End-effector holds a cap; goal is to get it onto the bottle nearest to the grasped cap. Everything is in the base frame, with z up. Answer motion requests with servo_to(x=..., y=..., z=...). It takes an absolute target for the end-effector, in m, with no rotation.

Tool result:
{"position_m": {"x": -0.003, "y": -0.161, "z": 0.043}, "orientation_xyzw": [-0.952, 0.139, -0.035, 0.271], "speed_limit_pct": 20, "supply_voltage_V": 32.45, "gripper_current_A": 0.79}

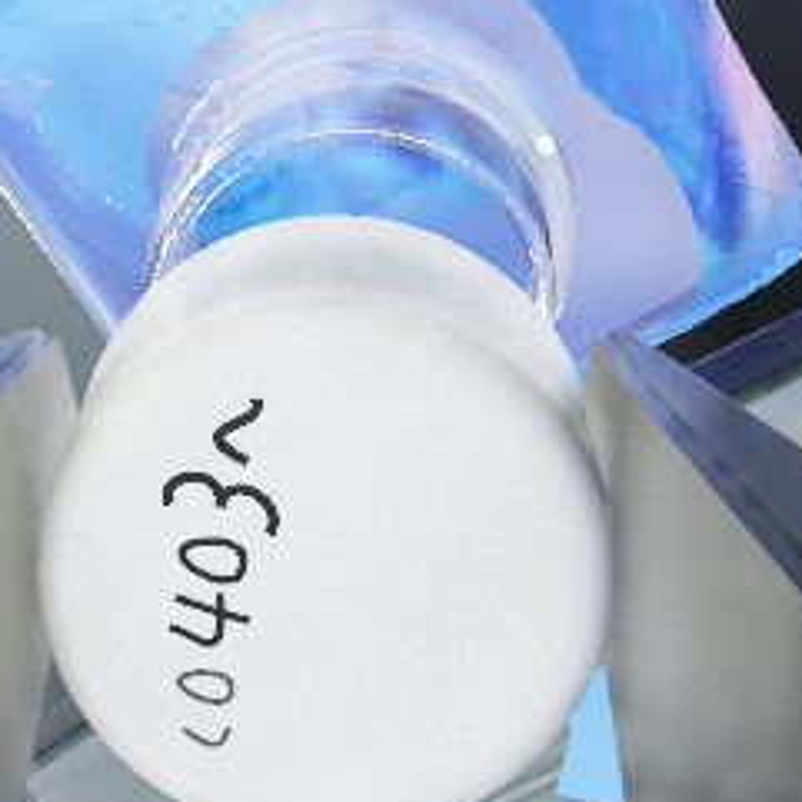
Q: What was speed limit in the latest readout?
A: 20%
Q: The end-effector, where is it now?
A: {"x": -0.003, "y": -0.161, "z": 0.043}
